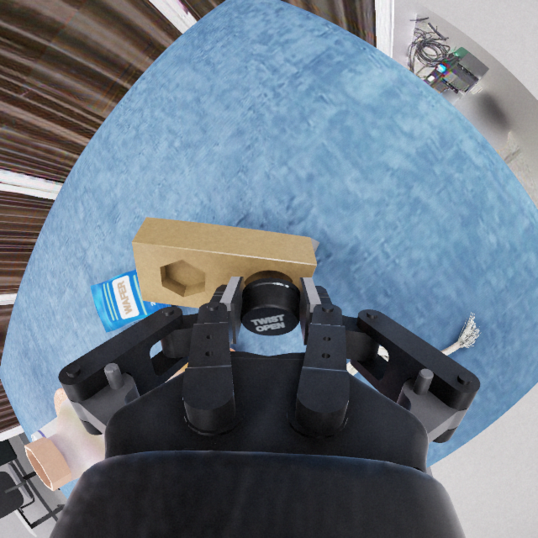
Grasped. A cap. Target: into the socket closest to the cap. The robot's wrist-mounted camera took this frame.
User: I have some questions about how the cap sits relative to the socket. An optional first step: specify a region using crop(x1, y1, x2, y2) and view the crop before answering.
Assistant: crop(190, 170, 350, 330)
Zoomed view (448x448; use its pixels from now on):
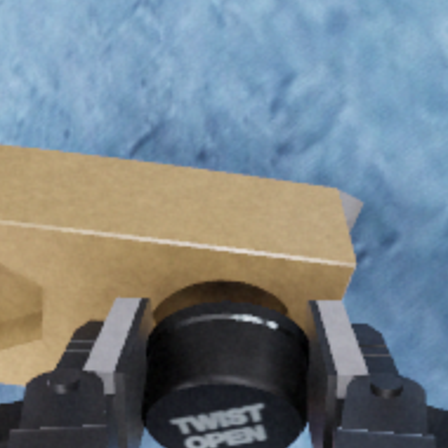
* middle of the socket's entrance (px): (220, 334)
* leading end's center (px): (228, 354)
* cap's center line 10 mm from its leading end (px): (227, 396)
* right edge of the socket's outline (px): (293, 330)
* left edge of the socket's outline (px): (147, 337)
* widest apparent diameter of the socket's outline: 147 px
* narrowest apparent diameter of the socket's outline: 101 px
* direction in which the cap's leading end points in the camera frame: [0.03, -0.74, 0.67]
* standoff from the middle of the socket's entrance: 18.8 mm
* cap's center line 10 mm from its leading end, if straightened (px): (230, 392)
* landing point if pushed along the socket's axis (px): (225, 290)
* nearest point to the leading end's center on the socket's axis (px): (223, 397)

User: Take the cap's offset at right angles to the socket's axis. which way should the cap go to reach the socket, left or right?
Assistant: left

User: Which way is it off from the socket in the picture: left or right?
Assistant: Right

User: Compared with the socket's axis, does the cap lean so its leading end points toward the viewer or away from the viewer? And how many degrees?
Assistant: 6 degrees toward

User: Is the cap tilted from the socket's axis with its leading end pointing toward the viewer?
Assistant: yes

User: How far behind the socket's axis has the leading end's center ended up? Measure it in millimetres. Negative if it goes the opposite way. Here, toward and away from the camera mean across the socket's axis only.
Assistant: -13.7

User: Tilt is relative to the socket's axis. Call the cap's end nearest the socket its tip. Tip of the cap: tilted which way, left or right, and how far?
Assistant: 4° to the right

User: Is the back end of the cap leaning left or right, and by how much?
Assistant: Left, 4°
